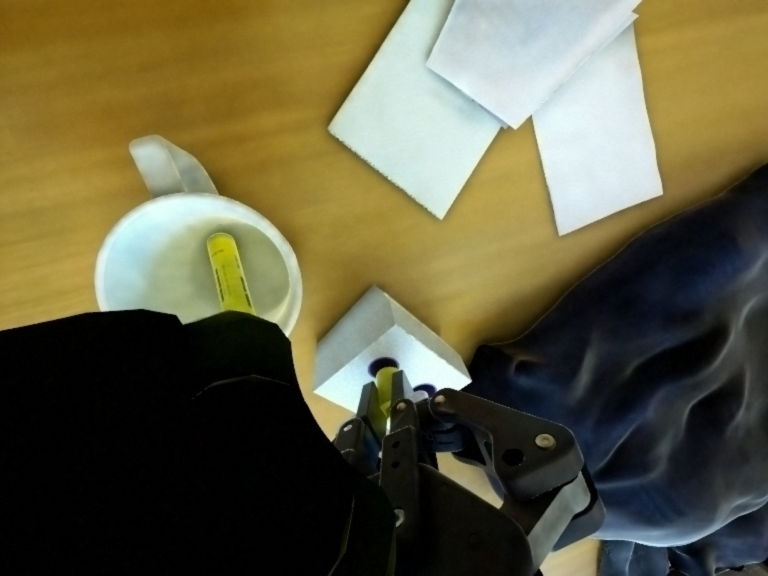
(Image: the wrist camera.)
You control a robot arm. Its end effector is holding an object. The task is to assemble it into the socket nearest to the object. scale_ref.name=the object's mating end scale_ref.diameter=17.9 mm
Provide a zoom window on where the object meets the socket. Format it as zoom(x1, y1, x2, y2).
zoom(340, 320, 440, 420)
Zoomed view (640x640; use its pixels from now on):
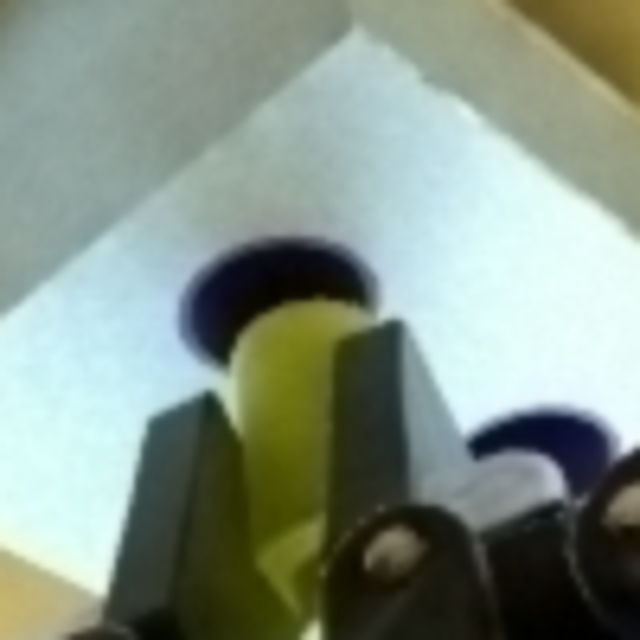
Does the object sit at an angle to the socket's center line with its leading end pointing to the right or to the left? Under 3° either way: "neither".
neither
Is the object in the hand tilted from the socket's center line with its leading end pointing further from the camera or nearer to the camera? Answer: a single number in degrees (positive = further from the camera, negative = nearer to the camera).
0
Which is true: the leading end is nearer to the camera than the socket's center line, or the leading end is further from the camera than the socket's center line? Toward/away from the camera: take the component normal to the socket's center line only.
Further
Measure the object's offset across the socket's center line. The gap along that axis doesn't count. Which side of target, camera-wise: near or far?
Far.
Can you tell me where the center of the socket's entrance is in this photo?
(279, 310)
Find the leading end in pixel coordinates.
(308, 353)
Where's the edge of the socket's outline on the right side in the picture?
(368, 294)
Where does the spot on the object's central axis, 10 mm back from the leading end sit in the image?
(322, 433)
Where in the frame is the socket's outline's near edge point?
(268, 247)
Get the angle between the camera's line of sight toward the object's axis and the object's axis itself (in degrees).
49°
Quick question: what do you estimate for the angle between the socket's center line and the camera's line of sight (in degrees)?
48°
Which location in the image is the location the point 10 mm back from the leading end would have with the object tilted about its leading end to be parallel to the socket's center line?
(322, 433)
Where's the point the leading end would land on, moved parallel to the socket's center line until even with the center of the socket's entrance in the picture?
(302, 317)
